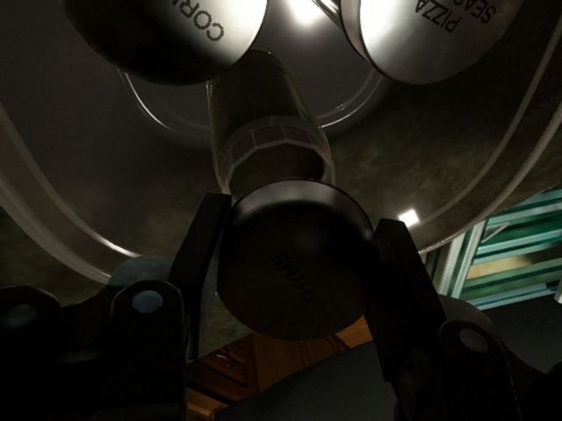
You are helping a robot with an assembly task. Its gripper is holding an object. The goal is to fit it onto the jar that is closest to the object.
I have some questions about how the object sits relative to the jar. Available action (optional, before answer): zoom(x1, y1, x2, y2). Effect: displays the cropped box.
zoom(170, 80, 440, 350)
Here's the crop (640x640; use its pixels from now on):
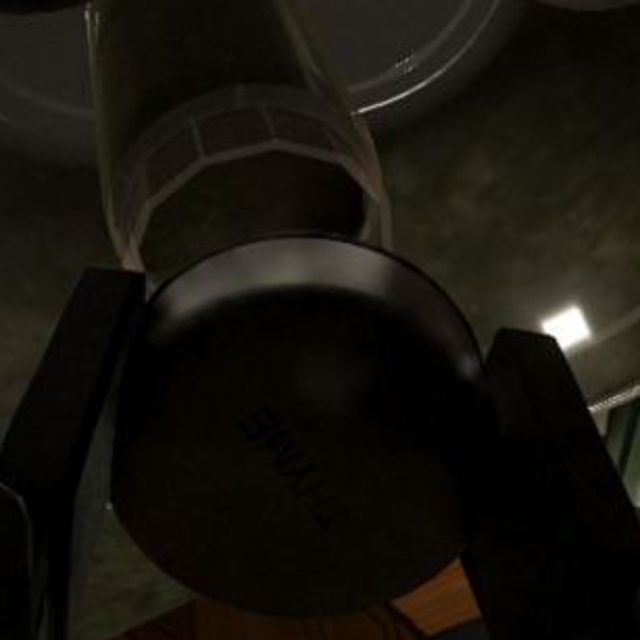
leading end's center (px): [299, 401]
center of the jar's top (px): [261, 260]
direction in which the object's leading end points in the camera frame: [0.05, -0.42, 0.91]
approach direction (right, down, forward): [-0.18, -0.65, 0.73]
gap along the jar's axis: 22.5 mm
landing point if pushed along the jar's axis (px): [265, 285]

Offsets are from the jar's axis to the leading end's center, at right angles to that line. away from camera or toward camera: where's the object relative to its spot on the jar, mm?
away from camera, 4.5 mm

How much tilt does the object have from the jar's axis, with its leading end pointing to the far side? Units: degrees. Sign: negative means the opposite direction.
19.5

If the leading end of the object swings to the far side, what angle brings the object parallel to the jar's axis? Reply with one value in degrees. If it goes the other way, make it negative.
-19.5

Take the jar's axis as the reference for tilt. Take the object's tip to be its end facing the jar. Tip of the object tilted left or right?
Right

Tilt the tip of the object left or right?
Left
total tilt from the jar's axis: 21.4 degrees
